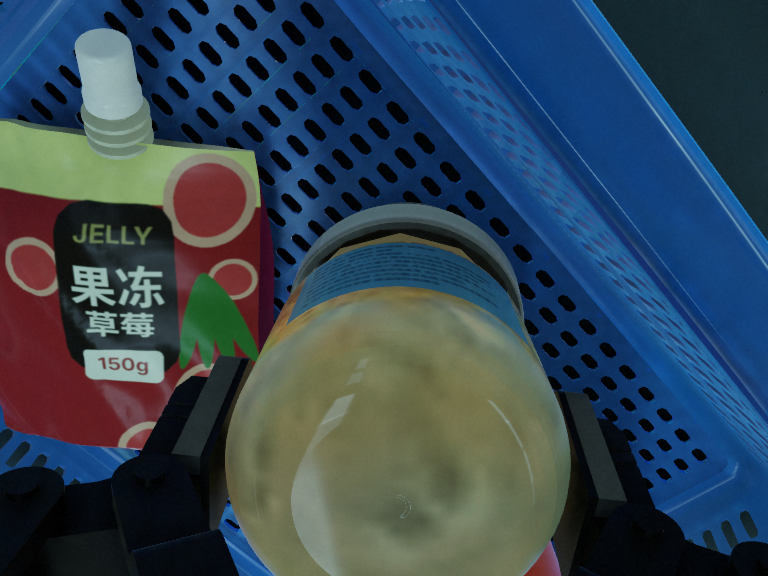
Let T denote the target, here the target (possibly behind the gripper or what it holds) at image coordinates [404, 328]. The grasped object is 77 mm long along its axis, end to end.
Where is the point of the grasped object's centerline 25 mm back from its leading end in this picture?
(399, 383)
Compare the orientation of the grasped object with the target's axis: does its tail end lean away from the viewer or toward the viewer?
Toward
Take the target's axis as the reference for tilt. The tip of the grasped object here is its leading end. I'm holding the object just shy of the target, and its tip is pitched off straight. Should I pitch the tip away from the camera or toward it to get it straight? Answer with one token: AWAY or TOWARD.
TOWARD
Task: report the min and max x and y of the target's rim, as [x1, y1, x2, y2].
[296, 229, 514, 415]
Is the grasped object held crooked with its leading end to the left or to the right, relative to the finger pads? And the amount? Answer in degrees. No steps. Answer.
0°
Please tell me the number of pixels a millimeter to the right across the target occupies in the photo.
3.4
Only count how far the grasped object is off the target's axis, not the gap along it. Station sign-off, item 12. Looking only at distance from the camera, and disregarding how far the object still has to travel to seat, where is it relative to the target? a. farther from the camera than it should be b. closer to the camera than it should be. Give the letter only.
b
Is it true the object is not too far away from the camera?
Yes
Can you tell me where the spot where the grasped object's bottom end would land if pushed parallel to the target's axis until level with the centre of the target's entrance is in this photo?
(401, 318)
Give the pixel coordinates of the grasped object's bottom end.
(400, 345)
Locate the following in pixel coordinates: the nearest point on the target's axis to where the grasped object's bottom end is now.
(402, 355)
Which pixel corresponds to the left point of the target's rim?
(294, 321)
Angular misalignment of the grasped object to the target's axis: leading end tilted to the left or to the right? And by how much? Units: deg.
1° left
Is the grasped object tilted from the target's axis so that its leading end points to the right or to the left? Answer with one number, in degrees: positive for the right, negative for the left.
-1
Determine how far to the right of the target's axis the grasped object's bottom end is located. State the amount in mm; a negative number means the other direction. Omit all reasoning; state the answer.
-1.0
